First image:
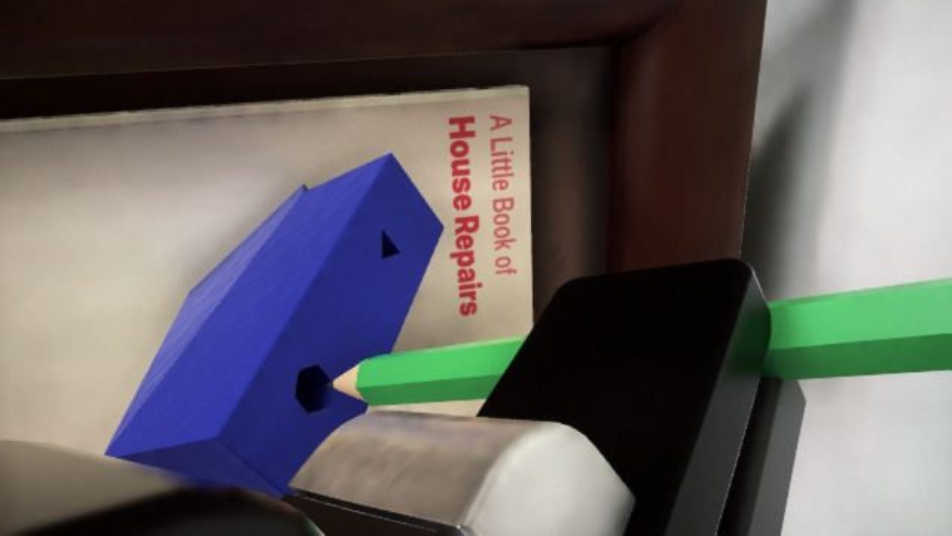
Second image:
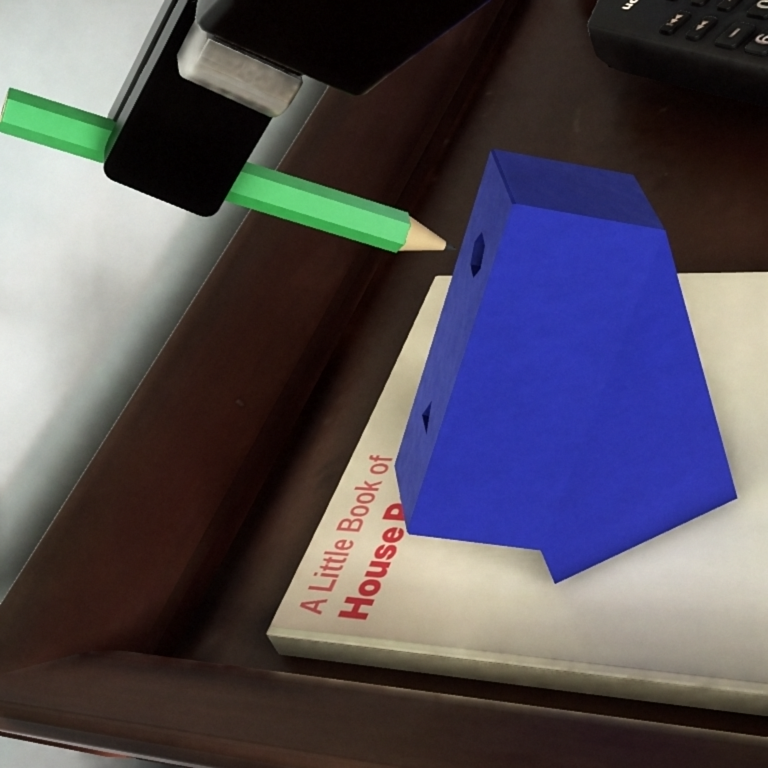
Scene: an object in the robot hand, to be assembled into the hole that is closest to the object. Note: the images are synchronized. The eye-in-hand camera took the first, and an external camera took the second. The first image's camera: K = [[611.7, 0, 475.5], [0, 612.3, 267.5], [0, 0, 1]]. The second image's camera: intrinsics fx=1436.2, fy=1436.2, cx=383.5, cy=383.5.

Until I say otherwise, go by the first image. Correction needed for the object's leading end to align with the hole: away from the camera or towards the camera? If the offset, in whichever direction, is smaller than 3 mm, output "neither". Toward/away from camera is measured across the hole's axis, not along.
neither
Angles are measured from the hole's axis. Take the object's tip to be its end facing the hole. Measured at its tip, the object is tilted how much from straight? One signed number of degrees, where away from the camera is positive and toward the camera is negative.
+8°
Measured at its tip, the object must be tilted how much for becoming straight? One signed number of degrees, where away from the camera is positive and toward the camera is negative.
-8°
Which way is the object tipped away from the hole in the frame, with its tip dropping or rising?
rising
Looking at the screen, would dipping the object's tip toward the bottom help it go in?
Yes
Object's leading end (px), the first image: (327, 385)
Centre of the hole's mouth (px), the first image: (314, 389)
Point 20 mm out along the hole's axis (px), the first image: (407, 368)
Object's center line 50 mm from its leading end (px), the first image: (606, 356)
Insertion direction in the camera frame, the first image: [-0.84, 0.26, 0.48]
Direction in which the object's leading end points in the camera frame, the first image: [-0.77, 0.18, 0.61]
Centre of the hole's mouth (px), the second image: (477, 254)
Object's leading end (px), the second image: (455, 249)
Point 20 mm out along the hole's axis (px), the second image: (376, 238)
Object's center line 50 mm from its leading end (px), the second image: (205, 171)
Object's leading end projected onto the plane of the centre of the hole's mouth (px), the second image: (480, 253)
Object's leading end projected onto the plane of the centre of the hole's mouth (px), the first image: (306, 390)
